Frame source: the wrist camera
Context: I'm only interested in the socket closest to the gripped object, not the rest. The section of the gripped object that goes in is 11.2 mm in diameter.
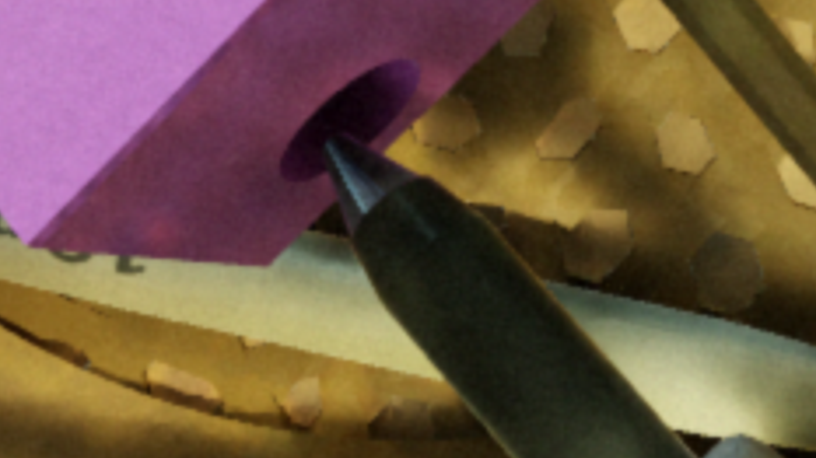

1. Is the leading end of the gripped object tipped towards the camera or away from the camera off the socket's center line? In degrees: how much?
0°
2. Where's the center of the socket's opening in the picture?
[351, 121]
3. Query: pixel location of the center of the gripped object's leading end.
[330, 141]
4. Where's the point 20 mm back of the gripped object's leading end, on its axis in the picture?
[480, 317]
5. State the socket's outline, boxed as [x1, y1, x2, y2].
[279, 58, 420, 182]
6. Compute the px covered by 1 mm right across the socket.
11.8
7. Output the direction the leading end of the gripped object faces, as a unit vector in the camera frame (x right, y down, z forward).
[-0.62, -0.73, 0.29]
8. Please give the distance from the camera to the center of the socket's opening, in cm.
16.0 cm
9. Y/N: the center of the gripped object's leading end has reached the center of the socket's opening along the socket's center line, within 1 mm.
Yes
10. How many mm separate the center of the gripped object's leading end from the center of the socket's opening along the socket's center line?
0.3 mm
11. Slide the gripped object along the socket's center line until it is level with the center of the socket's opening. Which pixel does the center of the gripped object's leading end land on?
[328, 138]
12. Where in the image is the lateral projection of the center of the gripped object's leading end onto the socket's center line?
[353, 123]
